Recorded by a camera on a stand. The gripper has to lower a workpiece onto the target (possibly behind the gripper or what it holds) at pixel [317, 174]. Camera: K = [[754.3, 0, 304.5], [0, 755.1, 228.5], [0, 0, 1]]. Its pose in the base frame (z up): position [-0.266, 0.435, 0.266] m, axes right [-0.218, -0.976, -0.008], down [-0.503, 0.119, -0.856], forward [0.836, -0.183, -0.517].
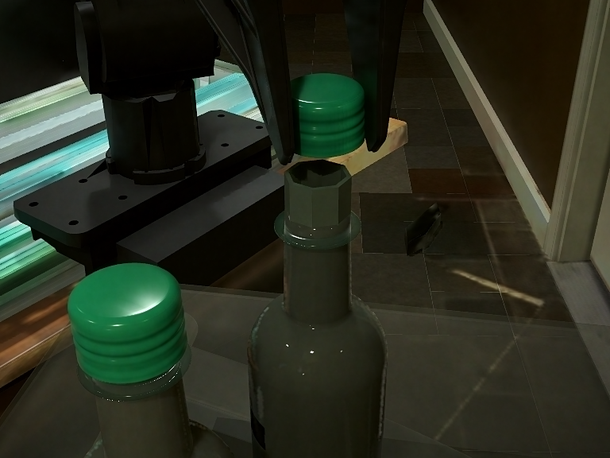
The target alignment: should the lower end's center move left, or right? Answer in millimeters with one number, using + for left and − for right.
1.5
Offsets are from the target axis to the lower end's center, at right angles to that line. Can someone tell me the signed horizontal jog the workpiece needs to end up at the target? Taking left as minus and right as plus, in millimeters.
-1.5 mm
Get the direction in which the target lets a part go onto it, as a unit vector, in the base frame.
[0.00, 0.00, -1.00]
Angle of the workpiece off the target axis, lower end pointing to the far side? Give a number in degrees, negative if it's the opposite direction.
3
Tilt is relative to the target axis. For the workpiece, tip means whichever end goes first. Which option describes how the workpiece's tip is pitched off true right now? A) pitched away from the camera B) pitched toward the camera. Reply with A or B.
A
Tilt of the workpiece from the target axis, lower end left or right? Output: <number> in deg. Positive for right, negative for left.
2
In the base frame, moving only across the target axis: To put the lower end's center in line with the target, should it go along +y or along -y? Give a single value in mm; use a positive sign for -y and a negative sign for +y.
-4.0
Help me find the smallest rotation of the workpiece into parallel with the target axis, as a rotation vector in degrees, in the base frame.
[2, 3, 0]
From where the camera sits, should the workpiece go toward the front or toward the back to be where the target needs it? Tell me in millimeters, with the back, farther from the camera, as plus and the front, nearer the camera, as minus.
-10.9 mm
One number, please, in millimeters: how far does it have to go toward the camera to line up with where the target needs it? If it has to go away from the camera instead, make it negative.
+10.9 mm
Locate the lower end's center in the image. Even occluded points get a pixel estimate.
(322, 138)
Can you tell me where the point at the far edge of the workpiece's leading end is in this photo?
(322, 119)
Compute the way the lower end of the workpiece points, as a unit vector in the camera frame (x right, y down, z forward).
[0.04, 0.83, 0.56]
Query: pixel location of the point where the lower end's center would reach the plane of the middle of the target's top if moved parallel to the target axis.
(322, 158)
